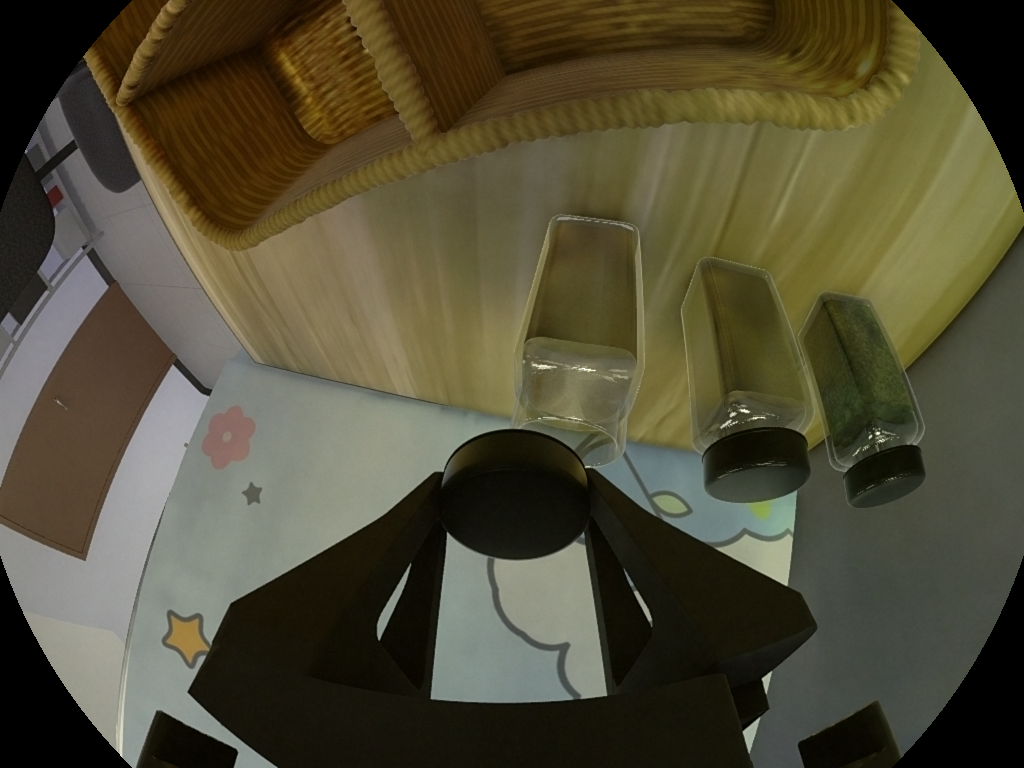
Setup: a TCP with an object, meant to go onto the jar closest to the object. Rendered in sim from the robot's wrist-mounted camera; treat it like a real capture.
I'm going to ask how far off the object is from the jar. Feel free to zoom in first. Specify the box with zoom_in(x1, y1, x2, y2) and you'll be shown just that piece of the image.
zoom_in(320, 210, 690, 580)
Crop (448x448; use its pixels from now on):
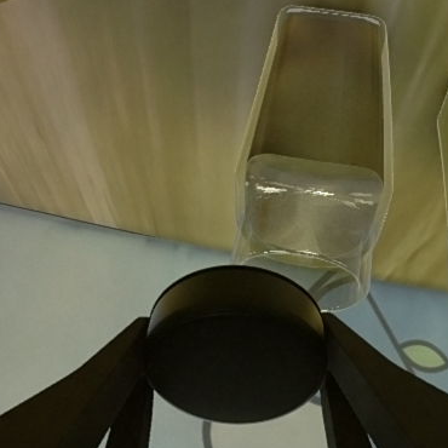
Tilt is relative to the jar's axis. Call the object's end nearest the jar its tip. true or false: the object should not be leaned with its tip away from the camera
true
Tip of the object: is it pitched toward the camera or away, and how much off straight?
Away, 28°
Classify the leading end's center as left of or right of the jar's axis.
left
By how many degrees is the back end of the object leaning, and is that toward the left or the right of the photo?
8°, toward the right.
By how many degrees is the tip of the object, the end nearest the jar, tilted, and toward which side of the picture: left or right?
8° to the left
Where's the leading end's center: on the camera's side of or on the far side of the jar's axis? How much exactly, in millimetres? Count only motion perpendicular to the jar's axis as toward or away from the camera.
camera's side, 0.3 mm
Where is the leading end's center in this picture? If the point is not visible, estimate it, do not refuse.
[236, 334]
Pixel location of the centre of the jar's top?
[298, 286]
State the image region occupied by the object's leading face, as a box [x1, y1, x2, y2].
[149, 263, 324, 389]
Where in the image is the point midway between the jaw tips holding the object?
[235, 334]
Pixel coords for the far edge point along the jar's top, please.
[290, 312]
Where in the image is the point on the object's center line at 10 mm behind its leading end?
[235, 364]
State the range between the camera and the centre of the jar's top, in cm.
11.9 cm
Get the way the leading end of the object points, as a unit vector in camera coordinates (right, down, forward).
[0.04, -0.48, 0.87]
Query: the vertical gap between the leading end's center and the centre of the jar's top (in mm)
16.1 mm
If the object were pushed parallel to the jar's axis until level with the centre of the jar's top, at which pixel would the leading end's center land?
[248, 277]
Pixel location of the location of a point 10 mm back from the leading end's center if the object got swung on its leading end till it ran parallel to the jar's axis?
[228, 373]
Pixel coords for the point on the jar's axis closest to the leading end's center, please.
[288, 344]
